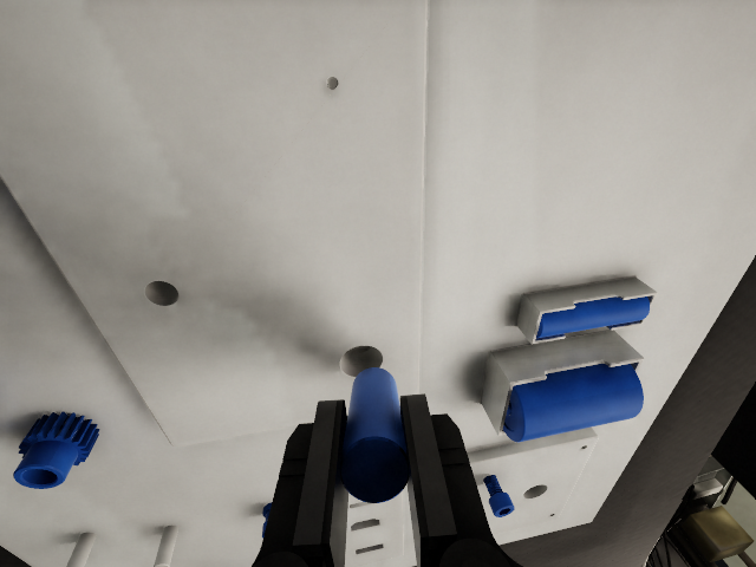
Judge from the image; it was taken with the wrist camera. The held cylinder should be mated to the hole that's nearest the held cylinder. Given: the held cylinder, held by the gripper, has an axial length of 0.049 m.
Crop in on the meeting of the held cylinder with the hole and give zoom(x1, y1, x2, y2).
zoom(250, 257, 560, 567)
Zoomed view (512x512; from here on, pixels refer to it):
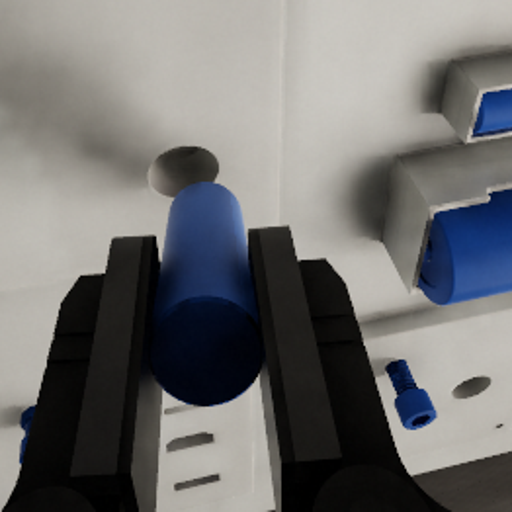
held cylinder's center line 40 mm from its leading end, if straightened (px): [248, 407]
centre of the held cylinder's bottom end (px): [205, 216]
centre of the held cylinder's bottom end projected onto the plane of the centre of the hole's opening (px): [195, 170]
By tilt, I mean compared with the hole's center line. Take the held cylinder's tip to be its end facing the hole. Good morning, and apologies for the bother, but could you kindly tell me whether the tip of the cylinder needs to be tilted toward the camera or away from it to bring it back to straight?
Toward
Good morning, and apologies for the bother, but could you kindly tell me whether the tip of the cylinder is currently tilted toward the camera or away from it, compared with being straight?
Away
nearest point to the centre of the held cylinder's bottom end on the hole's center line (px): [193, 219]
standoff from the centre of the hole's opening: 14.0 mm
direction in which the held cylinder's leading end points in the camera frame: [-0.01, -0.09, 1.00]
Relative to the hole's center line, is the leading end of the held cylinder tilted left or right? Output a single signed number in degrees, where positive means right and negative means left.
5
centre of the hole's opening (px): [183, 172]
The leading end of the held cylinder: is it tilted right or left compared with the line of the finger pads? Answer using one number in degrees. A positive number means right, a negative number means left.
0
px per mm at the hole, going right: 4.2
